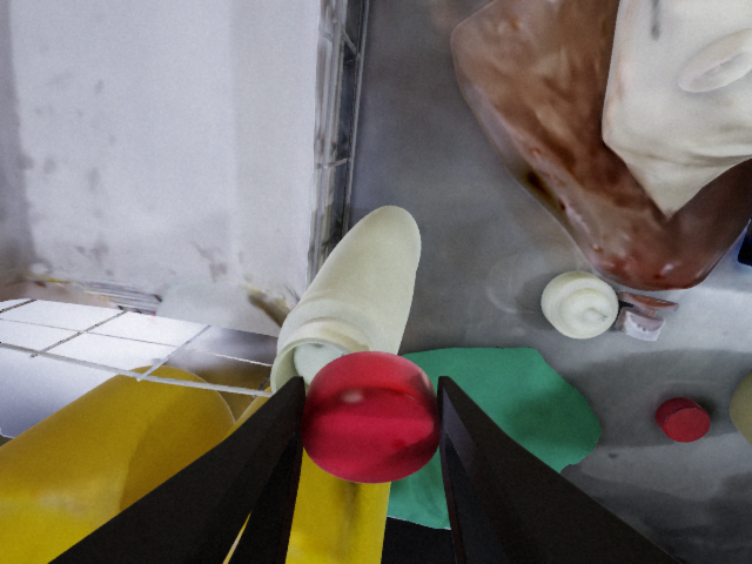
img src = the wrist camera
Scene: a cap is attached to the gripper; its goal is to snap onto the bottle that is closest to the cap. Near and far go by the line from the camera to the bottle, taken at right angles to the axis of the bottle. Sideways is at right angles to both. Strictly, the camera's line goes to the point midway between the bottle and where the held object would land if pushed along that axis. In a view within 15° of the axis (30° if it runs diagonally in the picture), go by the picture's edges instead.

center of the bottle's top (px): (318,385)
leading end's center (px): (371,402)
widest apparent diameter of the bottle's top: 102 px
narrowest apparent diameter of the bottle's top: 88 px
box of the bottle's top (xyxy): [269, 337, 368, 429]
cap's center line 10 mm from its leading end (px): (370,429)
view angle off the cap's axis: 45 degrees
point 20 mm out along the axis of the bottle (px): (298,423)
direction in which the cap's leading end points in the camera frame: [0.00, -0.45, 0.89]
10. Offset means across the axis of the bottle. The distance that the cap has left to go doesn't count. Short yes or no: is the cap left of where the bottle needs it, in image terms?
No
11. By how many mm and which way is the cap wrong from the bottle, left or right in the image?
17.2 mm right
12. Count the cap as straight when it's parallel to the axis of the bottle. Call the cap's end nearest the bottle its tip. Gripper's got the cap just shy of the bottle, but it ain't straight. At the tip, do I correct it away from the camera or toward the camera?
Away
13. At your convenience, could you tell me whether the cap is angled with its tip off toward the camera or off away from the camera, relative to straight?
Toward
